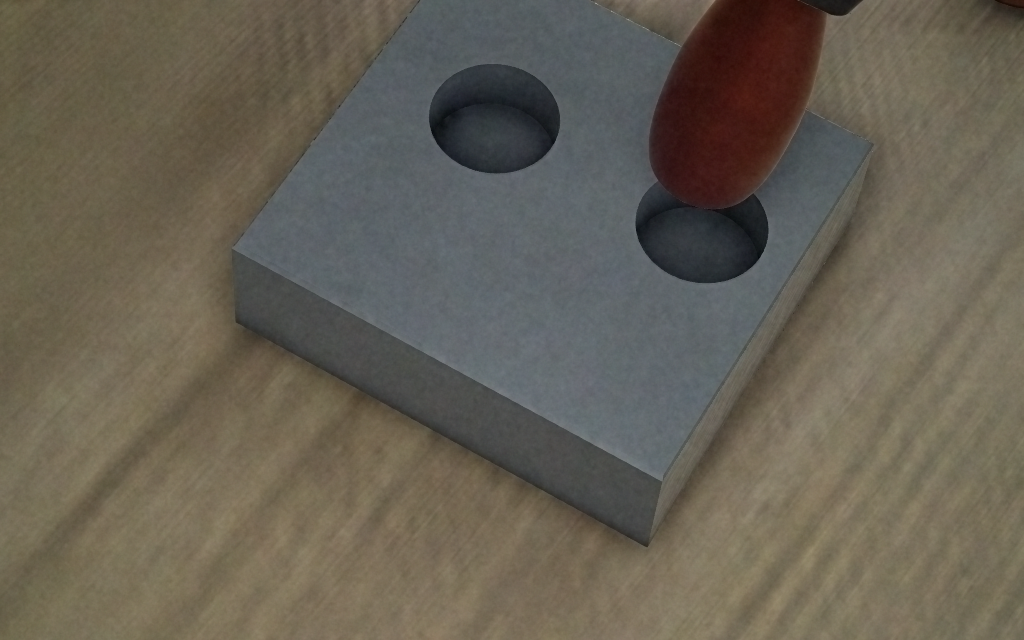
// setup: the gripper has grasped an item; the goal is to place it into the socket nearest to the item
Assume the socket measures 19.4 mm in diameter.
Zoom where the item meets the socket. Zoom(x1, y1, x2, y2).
zoom(490, 0, 970, 480)
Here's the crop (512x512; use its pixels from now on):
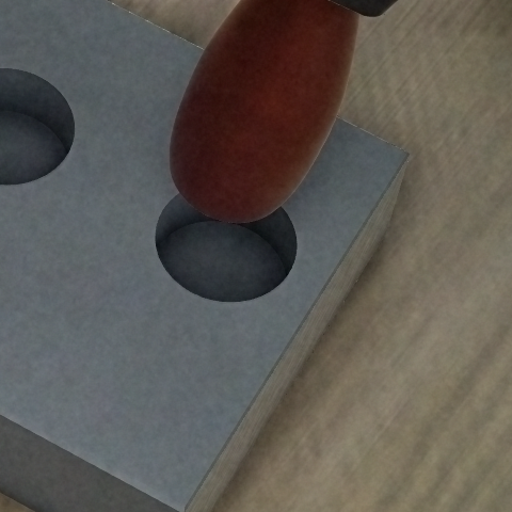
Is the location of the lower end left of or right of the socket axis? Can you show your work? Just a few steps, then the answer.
Lower end at [229, 170], socket at [226, 240]
Gap along the axis ≈ 17.5 mm
Pushed straight in, it lands at [214, 240]
Its miss has a component of 11.6 px left
Scale that way ≈ 7.35 px/mm
Offset = 11.6 / 7.35 = 1.6 mm
Final answer: left
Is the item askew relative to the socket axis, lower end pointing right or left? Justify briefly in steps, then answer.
Lower end at [229, 170]
30 mm back along its center line: [287, 47]
If it were straight, that would be at [257, 37]
The difference has a component of 31.8 px right
At about 8.17 px/mm, that's 31.8 / 8.17 = 3.9 mm
Its top leans asin(3.9 / 30) = 7° that way, so its lower end points left
Final answer: left
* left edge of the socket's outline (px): [156, 225]
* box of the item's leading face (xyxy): [167, 115, 290, 226]
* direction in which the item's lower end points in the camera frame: [-0.18, 0.46, 0.87]
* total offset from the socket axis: 1.6 mm
